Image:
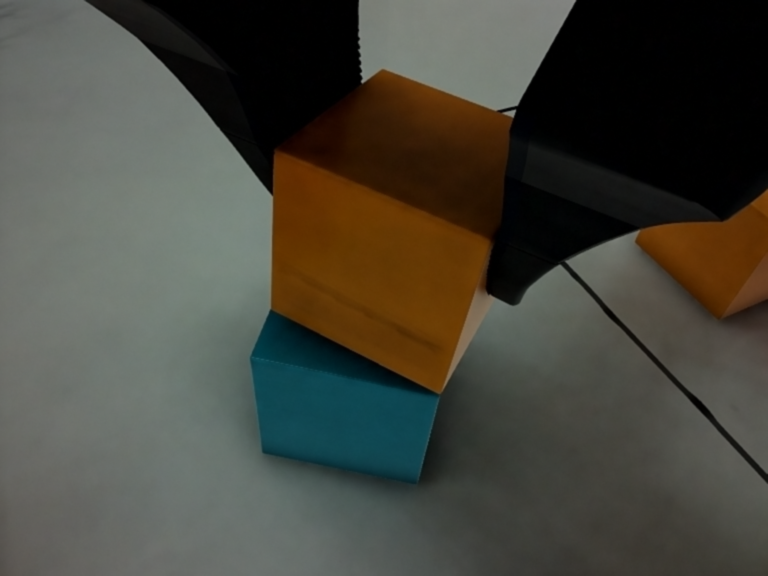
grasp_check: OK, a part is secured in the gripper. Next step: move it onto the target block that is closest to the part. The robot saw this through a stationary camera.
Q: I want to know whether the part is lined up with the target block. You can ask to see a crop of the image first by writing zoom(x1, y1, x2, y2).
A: zoom(150, 0, 620, 470)
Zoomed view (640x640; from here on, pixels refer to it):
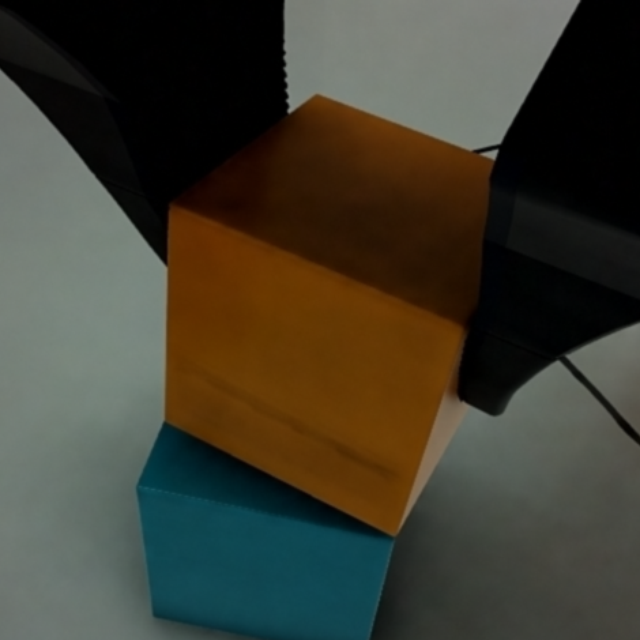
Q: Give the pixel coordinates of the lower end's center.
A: (333, 401)
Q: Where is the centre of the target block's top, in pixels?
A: (290, 417)
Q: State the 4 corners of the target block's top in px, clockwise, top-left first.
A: (205, 316), (424, 357), (395, 542), (132, 489)
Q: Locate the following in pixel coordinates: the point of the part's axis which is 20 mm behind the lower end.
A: (353, 307)
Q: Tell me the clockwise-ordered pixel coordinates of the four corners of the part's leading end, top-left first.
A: (285, 294), (485, 382), (394, 539), (161, 422)
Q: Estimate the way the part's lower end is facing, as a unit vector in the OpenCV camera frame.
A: [-0.14, 0.71, 0.69]
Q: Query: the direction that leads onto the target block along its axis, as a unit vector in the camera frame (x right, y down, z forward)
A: [-0.08, 0.68, 0.73]
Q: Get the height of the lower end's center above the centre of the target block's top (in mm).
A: 3.1
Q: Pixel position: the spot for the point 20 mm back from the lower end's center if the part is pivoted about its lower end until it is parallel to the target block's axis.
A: (345, 310)
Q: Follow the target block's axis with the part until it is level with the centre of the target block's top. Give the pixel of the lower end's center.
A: (331, 413)
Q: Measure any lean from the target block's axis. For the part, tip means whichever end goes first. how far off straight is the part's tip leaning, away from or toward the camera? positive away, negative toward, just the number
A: -3°
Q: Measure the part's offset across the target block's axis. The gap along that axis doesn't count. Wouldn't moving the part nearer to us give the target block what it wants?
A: Yes
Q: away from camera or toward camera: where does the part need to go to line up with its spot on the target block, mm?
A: toward camera, 2.0 mm
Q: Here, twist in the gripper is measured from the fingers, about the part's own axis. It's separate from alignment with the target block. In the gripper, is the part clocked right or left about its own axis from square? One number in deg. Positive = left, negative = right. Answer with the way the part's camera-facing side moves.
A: 1
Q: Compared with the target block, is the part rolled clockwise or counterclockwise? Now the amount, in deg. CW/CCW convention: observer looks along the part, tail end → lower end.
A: 17° clockwise
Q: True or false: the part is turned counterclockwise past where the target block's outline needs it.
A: False
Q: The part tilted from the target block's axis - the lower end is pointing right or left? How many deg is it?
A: 3° left
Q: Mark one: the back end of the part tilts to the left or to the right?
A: right
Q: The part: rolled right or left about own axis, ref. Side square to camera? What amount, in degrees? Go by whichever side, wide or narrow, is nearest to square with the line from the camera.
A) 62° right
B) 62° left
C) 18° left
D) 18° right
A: C
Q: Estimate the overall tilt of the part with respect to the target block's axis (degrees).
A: 4
